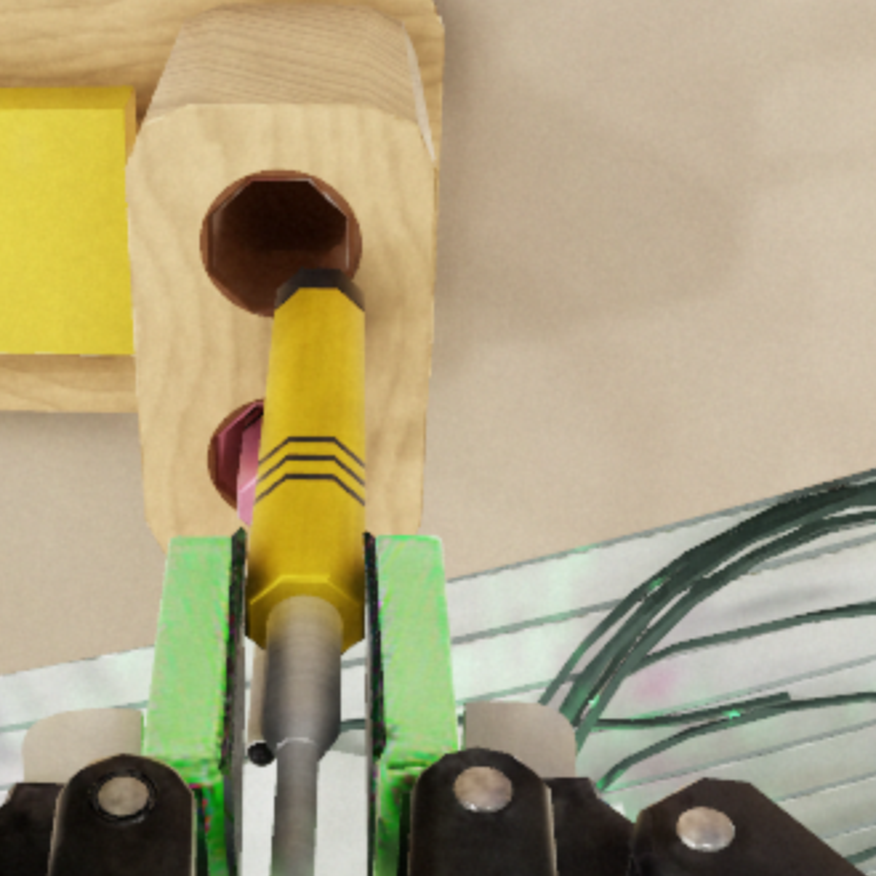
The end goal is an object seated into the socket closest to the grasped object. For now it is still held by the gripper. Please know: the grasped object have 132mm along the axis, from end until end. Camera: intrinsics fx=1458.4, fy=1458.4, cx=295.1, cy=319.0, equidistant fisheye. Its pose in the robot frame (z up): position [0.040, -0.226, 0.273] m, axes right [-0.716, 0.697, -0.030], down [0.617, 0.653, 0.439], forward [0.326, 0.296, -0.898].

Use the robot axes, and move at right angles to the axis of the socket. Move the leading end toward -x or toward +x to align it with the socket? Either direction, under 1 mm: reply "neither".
-x

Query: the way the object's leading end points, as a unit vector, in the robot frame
[-0.03, -0.02, -1.00]

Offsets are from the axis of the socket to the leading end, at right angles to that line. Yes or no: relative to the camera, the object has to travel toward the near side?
Yes

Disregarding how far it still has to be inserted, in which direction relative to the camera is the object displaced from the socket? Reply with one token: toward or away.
away

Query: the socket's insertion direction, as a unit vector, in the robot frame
[0.00, 0.00, -1.00]

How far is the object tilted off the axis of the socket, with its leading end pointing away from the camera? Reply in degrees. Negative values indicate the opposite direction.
-2

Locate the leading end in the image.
(320, 303)

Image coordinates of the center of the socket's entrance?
(280, 245)

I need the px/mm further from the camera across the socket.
6.1

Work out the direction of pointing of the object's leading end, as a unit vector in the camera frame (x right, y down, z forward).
[0.04, -0.47, 0.88]

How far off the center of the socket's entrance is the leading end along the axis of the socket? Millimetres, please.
2.1 mm

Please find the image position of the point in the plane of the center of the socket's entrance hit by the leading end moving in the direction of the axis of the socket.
(320, 297)

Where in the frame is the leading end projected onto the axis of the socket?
(280, 251)

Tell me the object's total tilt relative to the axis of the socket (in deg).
2°
